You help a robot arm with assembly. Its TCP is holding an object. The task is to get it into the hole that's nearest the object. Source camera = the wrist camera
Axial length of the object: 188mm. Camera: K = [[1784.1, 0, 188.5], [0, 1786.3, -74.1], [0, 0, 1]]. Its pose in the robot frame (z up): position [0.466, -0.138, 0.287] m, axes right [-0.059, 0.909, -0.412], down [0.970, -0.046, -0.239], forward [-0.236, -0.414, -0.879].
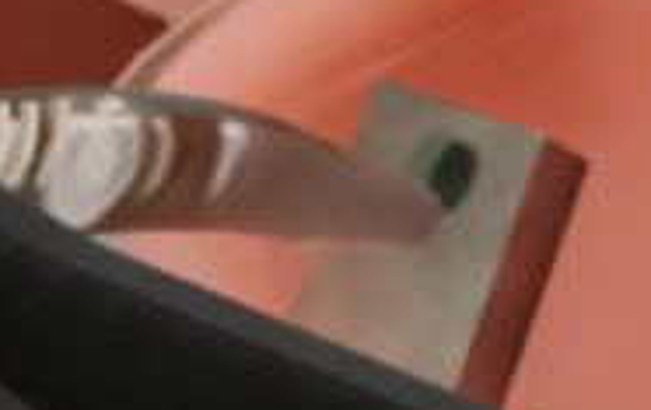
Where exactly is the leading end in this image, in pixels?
x=412, y=213
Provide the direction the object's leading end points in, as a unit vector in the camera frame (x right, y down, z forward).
[0.39, 0.17, 0.91]
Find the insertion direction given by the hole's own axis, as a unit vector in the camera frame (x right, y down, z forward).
[0.41, 0.24, 0.88]
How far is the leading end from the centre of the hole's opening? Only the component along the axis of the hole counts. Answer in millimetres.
19 mm
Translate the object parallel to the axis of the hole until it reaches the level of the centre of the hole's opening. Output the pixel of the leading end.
x=454, y=227
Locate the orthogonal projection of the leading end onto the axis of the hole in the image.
x=397, y=152
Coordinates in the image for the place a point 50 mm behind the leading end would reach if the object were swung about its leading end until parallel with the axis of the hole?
x=261, y=164
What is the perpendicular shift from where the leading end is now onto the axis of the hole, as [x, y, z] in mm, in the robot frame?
[-7.6, -2.2, 0.0]
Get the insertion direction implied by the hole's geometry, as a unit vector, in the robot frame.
[0.00, 0.00, -1.00]
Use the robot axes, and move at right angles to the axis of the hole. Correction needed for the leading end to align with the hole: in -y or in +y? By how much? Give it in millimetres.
-y, 2 mm
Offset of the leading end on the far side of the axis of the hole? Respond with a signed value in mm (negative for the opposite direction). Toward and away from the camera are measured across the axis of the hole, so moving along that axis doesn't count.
-5
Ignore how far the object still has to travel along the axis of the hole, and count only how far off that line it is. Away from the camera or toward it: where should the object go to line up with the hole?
Away from it
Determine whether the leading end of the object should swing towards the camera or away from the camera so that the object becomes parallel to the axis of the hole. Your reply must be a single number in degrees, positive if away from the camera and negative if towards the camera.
-3
